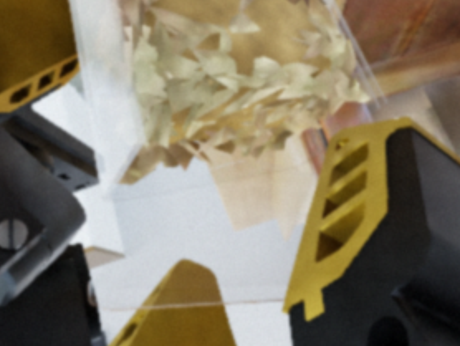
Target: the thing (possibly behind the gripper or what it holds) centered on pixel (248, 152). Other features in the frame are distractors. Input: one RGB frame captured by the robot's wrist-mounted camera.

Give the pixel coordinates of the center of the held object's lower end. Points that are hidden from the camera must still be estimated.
(277, 241)

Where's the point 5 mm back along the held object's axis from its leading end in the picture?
(283, 257)

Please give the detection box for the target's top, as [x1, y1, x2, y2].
[95, 99, 400, 205]

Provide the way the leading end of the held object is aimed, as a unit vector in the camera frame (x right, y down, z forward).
[-0.29, -0.77, 0.56]

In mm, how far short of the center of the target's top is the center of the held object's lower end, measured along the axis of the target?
33 mm

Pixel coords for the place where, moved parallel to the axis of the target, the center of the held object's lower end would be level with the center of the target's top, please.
(244, 141)

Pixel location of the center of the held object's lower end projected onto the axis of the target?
(279, 244)

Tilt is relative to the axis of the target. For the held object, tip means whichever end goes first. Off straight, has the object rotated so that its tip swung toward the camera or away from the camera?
Away from the camera

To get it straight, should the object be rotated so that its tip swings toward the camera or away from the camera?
Toward the camera

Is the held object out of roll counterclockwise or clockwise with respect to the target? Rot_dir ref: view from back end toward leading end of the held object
clockwise

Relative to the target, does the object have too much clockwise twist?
Yes.

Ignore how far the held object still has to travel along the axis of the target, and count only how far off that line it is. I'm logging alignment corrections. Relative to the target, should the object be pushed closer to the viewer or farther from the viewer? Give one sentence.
It should be pushed farther from the viewer.

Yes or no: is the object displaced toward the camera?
Yes
